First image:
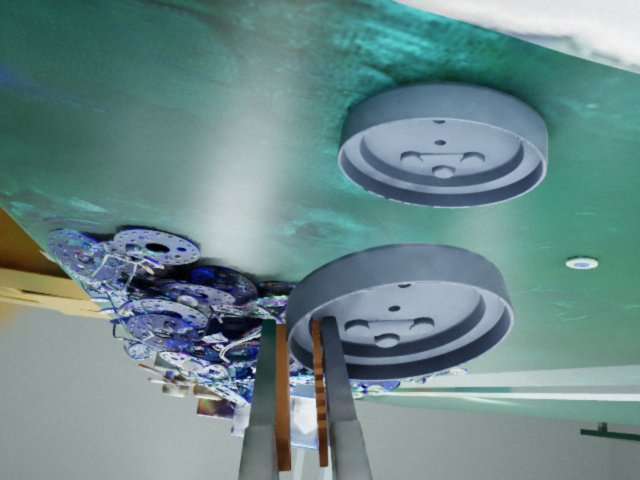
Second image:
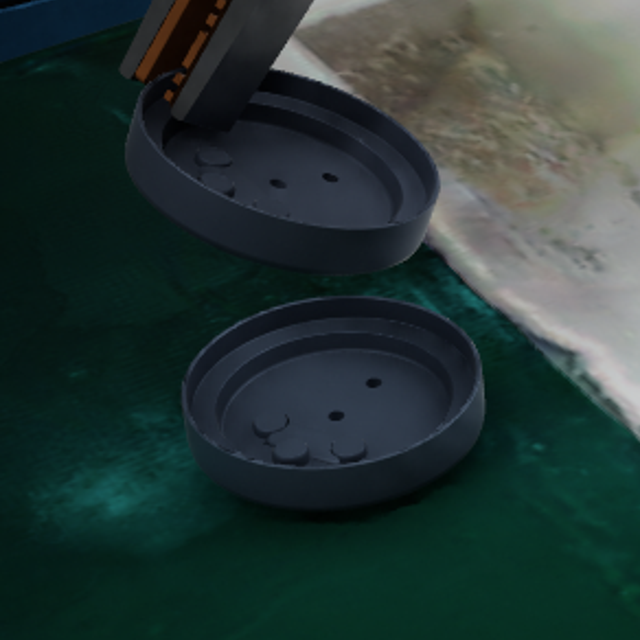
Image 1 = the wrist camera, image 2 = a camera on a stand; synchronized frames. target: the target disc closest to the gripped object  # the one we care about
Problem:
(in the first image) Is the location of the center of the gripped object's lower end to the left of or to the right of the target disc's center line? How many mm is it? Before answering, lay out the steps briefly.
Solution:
Leading end at (392, 298), target disc at (437, 170)
Gap along the axis ≈ 42.3 mm
Pushed straight on, it lands at (406, 168)
Its miss has a component of 31.3 px left
Scale that way ≈ 3.2 px/mm
Offset = 31.3 / 3.2 = 9.8 mm
So: left, 9.8 mm
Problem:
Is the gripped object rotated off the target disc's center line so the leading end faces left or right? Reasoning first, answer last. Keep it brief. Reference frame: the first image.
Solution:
Leading end at (392, 298)
10 mm back along its center line: (397, 329)
If it were straight, that would be at (389, 332)
The difference has a component of 8.4 px right
At about 3.5 px/mm, that's 8.4 / 3.5 = 2.4 mm
Its tail end leans asin(2.4 / 10) = 14° that way, so its leading end points left
So: left
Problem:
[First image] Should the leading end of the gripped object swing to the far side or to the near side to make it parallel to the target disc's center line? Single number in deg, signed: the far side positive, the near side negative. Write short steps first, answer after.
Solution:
If it were straight, the gripped object would be seen about 78° from end-on
It's seen about 62° from end-on
Its tail end leans 78 - 62 = 16° to the near side, so its leading end points to the far side
So: -16
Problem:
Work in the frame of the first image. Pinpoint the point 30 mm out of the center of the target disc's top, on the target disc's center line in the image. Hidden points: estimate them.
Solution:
(429, 261)
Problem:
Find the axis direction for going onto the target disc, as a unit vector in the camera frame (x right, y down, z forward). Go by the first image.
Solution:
[0.14, -0.95, 0.29]
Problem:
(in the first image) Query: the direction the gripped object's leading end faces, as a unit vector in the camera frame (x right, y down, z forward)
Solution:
[-0.07, -0.82, 0.57]
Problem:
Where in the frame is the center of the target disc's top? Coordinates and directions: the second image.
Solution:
(331, 378)
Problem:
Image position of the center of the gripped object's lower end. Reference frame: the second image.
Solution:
(273, 197)
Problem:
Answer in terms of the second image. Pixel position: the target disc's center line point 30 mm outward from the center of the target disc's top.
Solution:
(316, 260)
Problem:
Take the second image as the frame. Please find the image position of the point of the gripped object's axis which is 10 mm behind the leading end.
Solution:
(286, 156)
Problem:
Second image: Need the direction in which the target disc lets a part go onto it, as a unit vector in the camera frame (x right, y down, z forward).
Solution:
[0.04, 0.81, 0.59]
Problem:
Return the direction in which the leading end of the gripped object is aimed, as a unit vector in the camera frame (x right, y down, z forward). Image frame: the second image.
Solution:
[-0.32, 0.81, 0.49]
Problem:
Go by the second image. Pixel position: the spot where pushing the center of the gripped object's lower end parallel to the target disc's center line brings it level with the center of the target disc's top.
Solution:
(296, 364)
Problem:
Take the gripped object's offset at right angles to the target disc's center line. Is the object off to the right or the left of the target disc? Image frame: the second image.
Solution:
It's off to the left.
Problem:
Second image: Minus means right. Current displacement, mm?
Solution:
7.1 mm
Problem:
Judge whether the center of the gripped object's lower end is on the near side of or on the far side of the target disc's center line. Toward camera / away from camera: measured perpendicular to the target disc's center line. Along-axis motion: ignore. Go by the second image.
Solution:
far side
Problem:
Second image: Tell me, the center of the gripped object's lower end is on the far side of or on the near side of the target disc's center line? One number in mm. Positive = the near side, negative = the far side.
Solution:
-6.8
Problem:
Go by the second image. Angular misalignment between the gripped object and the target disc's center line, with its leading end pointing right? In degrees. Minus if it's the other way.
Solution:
-22
